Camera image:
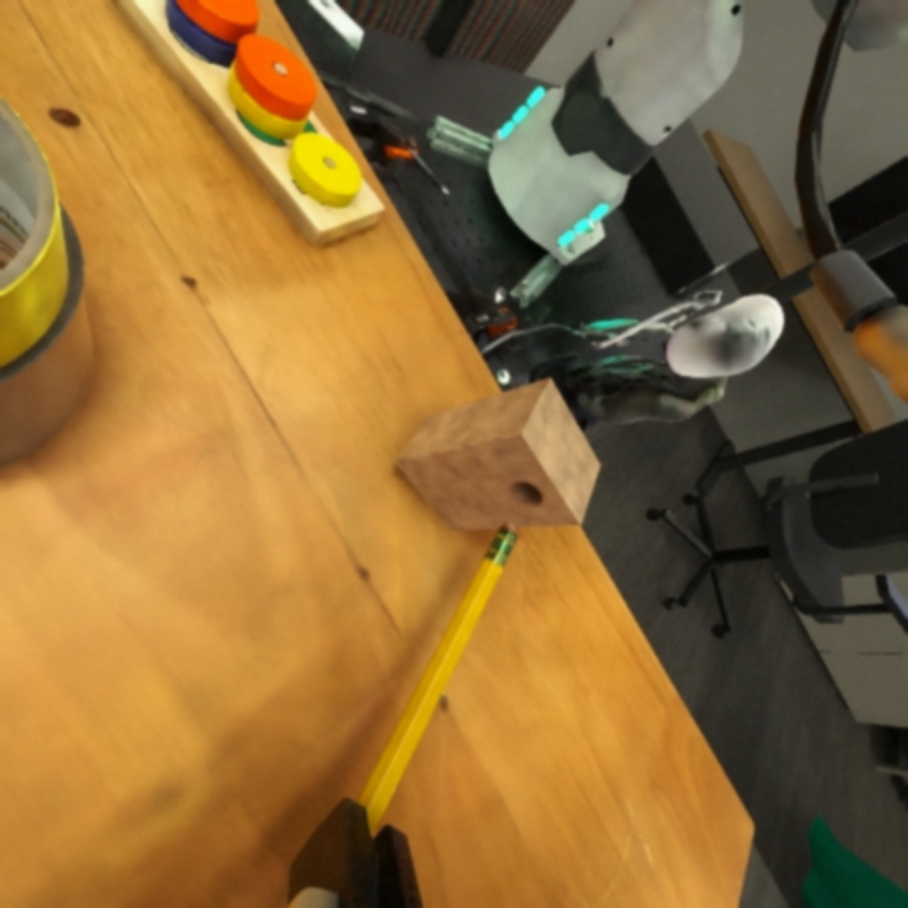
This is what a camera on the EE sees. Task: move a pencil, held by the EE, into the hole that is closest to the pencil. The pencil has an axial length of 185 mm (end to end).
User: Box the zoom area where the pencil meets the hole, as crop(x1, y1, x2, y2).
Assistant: crop(430, 440, 610, 620)
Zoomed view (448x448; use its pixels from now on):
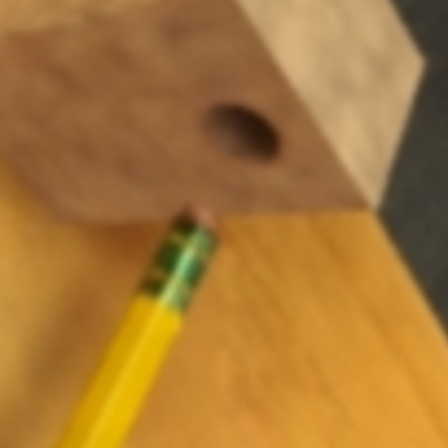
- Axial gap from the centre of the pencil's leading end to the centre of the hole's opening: 10.9 mm
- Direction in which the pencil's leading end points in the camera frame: [0.47, -0.70, 0.54]
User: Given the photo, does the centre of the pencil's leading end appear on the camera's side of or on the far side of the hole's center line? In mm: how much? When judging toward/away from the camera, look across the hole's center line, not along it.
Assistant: Far side, 9.2 mm
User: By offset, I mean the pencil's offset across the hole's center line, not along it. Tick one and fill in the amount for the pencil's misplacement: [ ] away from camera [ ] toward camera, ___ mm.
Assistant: Away from camera, 9.2 mm
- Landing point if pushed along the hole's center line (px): (226, 163)
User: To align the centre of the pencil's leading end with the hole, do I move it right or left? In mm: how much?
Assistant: Right, 0.1 mm
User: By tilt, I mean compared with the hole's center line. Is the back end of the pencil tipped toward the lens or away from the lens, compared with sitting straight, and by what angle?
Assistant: Away from the lens, 4°
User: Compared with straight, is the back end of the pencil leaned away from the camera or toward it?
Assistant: Away from the camera
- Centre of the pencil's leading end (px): (204, 213)
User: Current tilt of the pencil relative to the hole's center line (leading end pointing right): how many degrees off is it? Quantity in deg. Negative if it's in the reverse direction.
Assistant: 2
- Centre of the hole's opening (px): (241, 133)
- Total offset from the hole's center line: 9.2 mm
